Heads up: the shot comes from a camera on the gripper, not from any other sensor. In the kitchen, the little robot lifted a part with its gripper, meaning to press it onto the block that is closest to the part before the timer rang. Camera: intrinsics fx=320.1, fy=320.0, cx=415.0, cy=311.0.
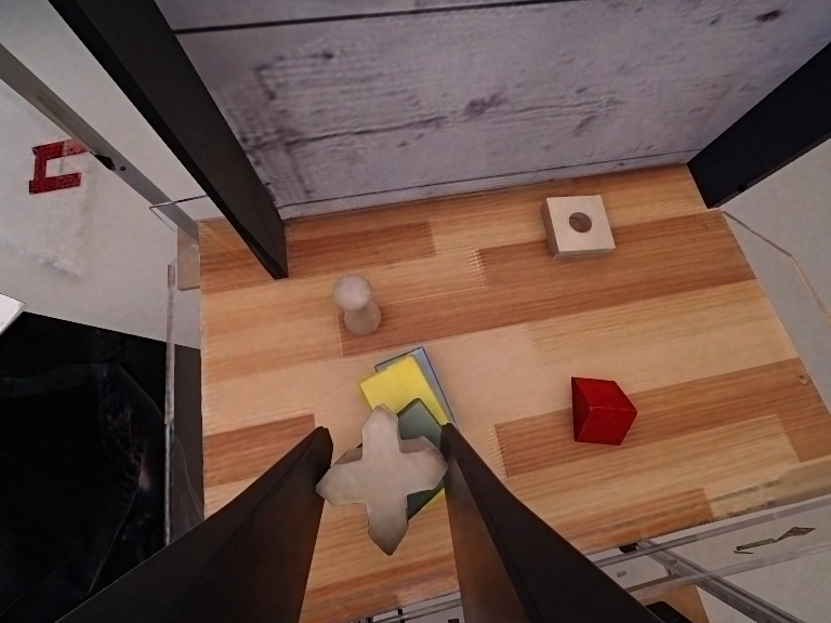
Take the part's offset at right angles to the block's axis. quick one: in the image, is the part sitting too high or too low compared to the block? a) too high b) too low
a
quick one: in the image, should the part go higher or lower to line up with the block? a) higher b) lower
b
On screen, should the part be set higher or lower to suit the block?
lower
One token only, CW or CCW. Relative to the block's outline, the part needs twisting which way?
CW
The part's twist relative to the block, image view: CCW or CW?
CCW
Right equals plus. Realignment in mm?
8.1 mm
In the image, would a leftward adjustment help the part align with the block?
No
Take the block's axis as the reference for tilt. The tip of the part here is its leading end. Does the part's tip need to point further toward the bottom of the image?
Yes
